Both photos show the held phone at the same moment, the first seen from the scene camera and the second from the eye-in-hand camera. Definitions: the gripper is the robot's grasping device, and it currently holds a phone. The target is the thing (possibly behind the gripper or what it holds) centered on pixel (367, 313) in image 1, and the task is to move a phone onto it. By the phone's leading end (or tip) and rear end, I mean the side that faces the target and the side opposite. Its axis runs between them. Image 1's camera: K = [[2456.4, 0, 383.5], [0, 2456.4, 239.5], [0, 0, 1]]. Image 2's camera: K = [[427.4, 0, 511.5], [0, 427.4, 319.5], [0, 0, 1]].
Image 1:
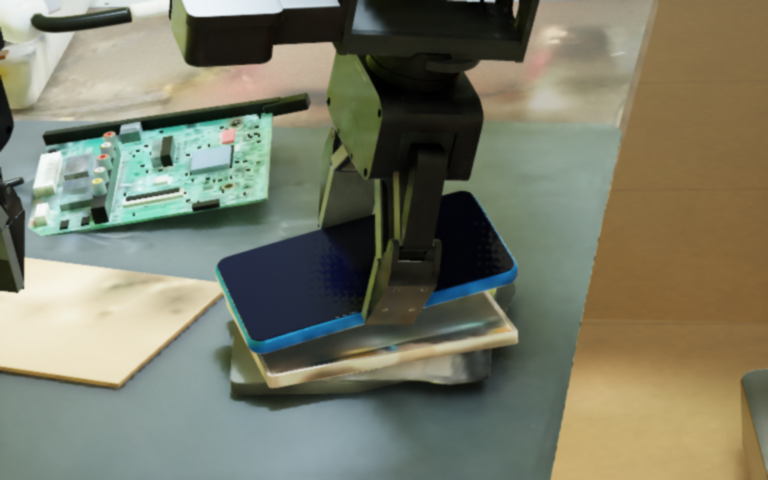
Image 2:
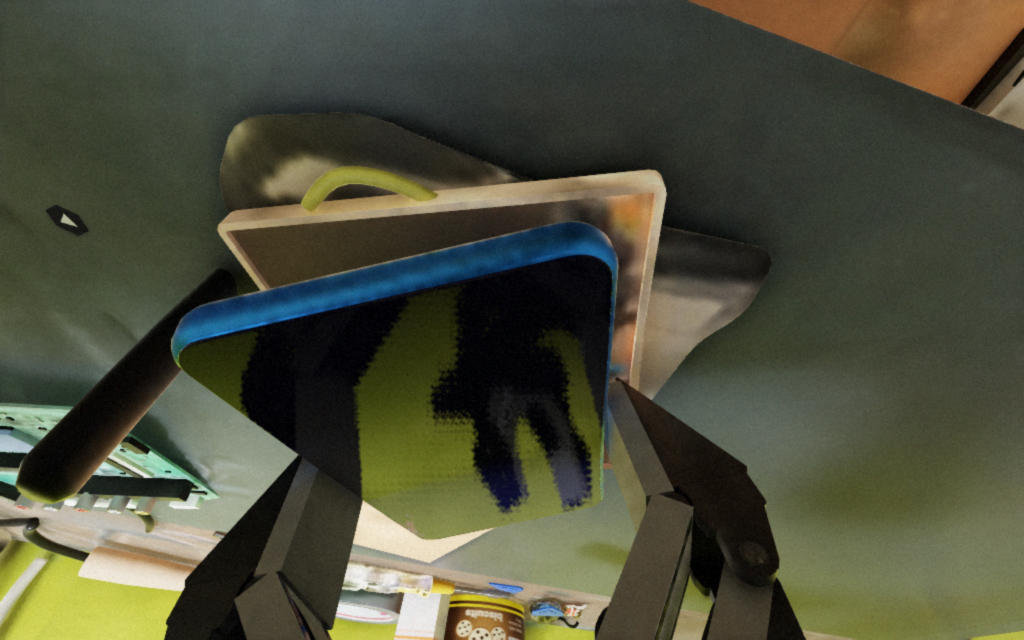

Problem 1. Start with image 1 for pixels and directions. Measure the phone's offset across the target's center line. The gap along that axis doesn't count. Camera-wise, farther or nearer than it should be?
Nearer

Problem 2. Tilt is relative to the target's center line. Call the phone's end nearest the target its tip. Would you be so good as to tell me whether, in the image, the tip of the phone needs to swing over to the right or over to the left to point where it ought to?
It needs to swing 3° over to the left.

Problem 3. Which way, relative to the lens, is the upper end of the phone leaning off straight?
Toward the lens

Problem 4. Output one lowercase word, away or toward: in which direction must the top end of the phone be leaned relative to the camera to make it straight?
away
